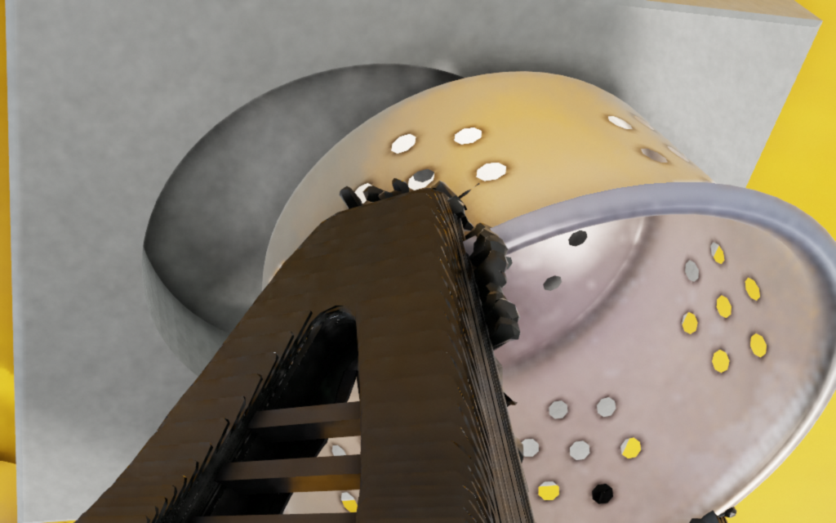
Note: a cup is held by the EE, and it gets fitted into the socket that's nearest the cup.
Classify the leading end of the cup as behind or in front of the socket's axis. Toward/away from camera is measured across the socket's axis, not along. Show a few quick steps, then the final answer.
Leading end at (468, 249), socket at (362, 259)
Gap along the axis ≈ 8.6 mm
Pushed straight in, it lands at (450, 215)
Its miss has a component of 4.1 px toward the viewer
Scale that way ≈ 5.22 px/mm
Offset = 4.1 / 5.22 = 0.8 mm
Answer: In front
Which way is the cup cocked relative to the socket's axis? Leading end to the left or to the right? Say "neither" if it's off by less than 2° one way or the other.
neither
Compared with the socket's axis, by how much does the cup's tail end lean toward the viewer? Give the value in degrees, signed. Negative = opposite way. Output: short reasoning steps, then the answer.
Leading end at (468, 249)
30 mm back along its center line: (550, 408)
If it were straight, that would be at (544, 396)
The difference has a component of 13.3 px away from the viewer
At about 5.36 px/mm, that's 13.3 / 5.36 = 2.5 mm
Its tail end leans asin(2.5 / 30) = 5° that way, so its leading end points toward the viewer
Answer: -5
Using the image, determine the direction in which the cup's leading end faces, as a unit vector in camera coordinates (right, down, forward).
[-0.29, -0.65, 0.70]
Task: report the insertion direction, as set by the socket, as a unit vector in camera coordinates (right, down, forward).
[-0.27, -0.59, 0.76]
